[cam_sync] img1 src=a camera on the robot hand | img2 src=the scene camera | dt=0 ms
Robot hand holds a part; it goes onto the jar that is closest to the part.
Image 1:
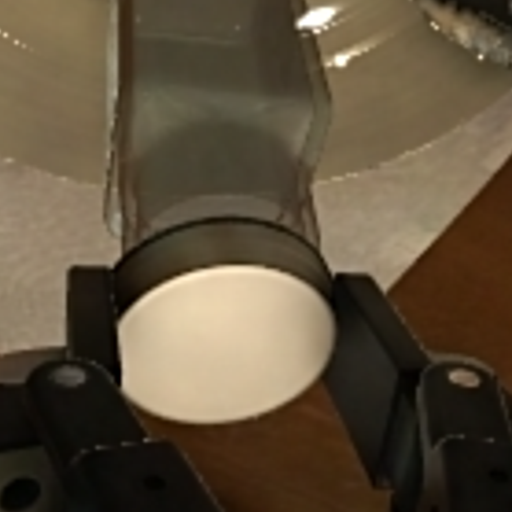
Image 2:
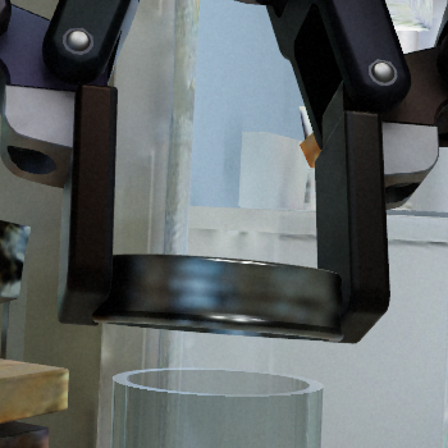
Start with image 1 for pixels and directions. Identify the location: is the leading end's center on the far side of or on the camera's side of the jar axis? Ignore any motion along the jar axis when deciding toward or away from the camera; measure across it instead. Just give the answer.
Far side
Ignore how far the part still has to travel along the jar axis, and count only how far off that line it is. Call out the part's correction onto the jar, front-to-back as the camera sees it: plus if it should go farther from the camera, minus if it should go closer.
-3.5 mm
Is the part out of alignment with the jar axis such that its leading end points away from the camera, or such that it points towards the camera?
Away
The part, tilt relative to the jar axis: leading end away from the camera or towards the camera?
Away
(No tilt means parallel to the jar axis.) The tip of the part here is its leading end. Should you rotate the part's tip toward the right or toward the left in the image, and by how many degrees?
Toward the right, 5°
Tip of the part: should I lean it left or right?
Right.
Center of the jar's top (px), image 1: (221, 255)
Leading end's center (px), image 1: (215, 306)
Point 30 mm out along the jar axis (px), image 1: (231, 389)
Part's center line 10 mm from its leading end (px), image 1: (222, 346)
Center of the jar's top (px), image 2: (218, 380)
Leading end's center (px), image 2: (217, 331)
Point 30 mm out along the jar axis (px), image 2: (223, 211)
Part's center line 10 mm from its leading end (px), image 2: (221, 274)
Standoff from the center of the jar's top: 9.1 mm
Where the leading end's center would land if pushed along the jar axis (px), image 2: (215, 383)
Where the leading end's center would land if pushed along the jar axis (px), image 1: (212, 269)
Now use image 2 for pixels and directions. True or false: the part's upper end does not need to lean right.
true
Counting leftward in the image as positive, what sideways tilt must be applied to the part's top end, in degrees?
2°
